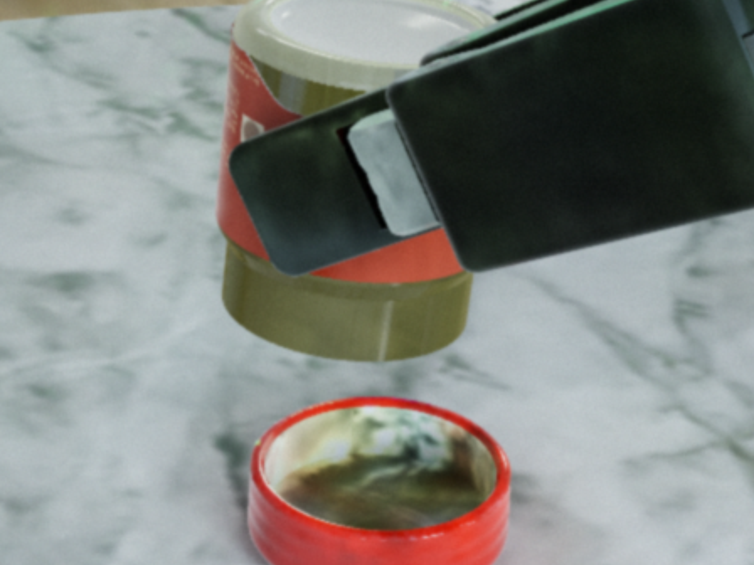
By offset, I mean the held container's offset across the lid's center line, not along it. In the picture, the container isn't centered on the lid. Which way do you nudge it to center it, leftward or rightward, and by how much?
Rightward, 7 mm
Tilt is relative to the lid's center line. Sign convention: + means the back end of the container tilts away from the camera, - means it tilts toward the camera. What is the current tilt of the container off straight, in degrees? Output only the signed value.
+3
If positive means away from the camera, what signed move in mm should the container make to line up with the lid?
-3 mm
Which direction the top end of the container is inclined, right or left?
It is inclined to the right.
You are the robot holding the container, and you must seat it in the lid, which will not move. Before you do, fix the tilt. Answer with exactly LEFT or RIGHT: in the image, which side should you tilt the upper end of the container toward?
LEFT
